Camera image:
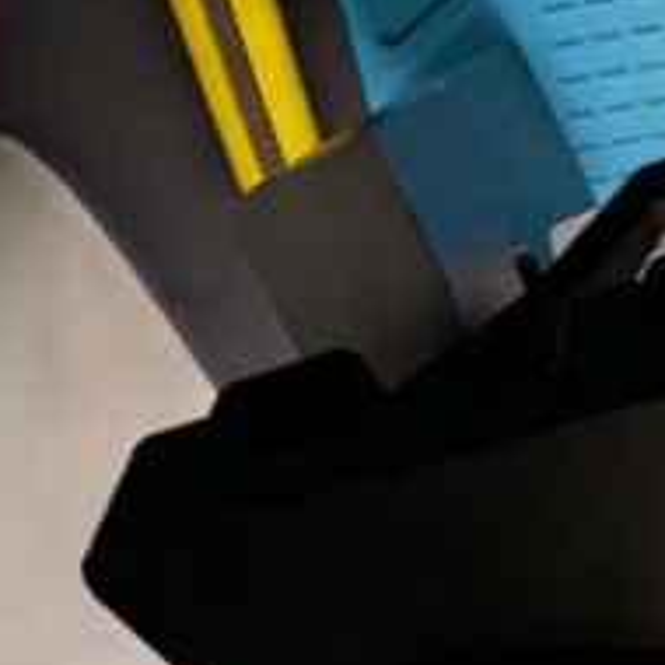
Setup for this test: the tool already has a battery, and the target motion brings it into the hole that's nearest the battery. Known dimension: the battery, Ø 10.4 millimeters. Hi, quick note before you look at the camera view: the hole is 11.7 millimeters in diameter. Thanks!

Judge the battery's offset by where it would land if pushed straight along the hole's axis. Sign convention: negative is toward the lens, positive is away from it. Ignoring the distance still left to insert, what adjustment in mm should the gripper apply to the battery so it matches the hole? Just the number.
-10.1
